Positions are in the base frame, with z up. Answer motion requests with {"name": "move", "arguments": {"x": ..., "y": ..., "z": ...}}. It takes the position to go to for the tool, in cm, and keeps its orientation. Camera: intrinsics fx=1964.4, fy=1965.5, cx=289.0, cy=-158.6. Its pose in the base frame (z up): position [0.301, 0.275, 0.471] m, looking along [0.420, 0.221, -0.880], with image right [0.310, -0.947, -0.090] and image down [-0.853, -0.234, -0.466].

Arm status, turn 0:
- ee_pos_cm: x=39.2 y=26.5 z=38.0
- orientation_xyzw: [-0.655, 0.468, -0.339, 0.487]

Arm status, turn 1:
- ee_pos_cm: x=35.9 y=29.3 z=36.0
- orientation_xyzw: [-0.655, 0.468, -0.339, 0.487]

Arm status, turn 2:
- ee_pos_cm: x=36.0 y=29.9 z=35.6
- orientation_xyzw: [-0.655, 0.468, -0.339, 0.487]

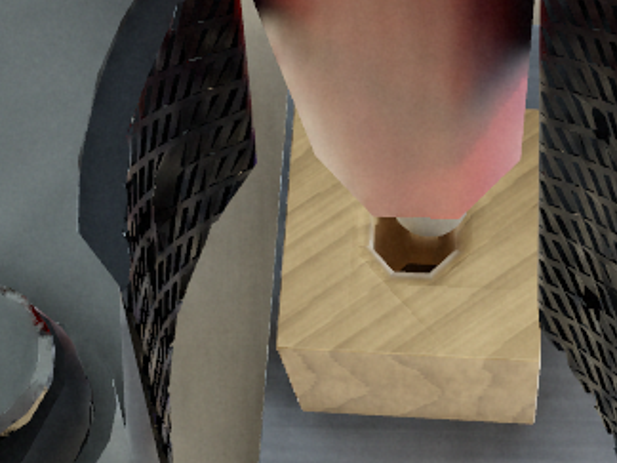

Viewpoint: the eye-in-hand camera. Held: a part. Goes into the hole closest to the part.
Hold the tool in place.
{"name": "move", "arguments": {"x": 36.0, "y": 29.9, "z": 35.6}}
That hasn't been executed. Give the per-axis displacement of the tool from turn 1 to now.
x=0.1 y=0.6 z=-0.4
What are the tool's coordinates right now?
x=36.0 y=29.9 z=35.6
